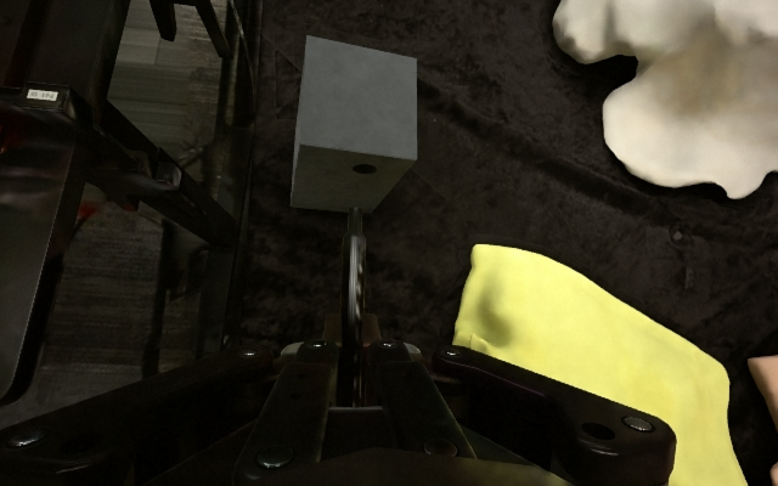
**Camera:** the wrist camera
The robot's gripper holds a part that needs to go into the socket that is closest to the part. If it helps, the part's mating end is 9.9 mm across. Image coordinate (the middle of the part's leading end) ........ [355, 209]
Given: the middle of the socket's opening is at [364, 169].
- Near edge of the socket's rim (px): [365, 164]
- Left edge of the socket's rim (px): [352, 168]
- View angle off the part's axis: 77 degrees
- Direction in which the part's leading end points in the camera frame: [0.02, -0.99, 0.15]
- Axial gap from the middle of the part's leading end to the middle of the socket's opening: 19.4 mm
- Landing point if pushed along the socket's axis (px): [356, 167]
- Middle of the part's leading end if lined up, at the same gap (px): [363, 210]
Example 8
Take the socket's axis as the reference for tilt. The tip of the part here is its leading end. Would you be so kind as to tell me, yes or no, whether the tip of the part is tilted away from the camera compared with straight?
No
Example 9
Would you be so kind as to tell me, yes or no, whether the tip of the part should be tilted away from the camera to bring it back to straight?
Yes
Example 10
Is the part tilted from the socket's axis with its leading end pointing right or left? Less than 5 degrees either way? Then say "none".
none
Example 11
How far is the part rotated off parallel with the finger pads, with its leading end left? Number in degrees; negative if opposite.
-1
